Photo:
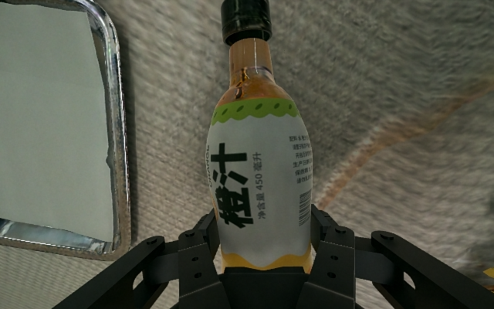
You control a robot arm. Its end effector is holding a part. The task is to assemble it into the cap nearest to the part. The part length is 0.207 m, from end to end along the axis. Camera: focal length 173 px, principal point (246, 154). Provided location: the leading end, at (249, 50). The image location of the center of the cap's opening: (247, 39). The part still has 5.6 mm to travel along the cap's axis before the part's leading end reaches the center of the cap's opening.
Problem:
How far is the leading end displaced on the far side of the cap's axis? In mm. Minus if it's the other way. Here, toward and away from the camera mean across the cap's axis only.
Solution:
+1.8
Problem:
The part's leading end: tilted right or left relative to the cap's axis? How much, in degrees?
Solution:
0°
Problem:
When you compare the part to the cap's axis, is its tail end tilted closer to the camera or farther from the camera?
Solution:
closer
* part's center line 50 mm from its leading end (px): (255, 126)
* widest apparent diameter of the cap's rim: 45 px
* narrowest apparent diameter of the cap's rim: 17 px
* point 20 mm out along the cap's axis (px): (250, 73)
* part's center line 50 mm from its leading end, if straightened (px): (256, 126)
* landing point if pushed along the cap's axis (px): (248, 40)
